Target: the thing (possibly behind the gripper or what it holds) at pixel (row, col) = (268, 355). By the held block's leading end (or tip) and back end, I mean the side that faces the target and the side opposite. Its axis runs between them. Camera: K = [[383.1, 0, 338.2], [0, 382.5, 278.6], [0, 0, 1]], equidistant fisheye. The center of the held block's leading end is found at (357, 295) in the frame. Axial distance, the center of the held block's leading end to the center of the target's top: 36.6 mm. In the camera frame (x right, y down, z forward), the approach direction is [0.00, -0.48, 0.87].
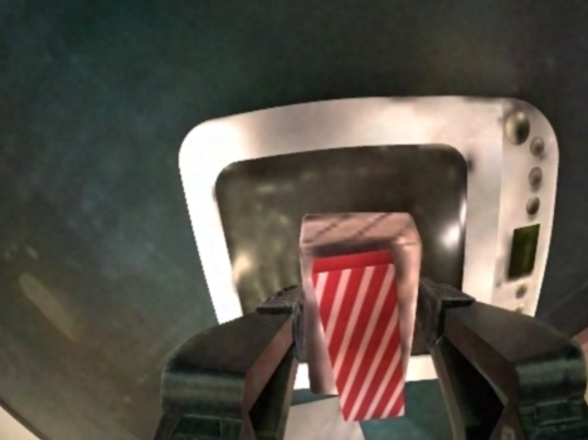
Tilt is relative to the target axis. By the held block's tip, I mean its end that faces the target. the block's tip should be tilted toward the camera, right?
no
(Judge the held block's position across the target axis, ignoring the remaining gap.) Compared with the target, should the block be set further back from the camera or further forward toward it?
Further back
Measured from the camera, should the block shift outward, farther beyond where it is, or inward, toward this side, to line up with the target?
Outward
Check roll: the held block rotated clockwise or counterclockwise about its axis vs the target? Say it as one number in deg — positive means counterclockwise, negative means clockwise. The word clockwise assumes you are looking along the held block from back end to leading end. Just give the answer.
-4.7
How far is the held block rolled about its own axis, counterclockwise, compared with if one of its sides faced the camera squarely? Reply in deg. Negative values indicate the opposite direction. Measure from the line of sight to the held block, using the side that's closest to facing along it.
-4.7
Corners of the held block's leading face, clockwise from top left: (302, 211), (414, 211), (397, 358), (312, 359)
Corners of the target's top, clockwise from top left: (169, 124), (513, 95), (485, 373), (240, 391)
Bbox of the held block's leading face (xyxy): [302, 211, 414, 359]
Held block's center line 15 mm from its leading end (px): (358, 321)
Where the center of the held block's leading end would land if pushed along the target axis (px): (353, 254)
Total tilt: 5.6°
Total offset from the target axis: 7 mm
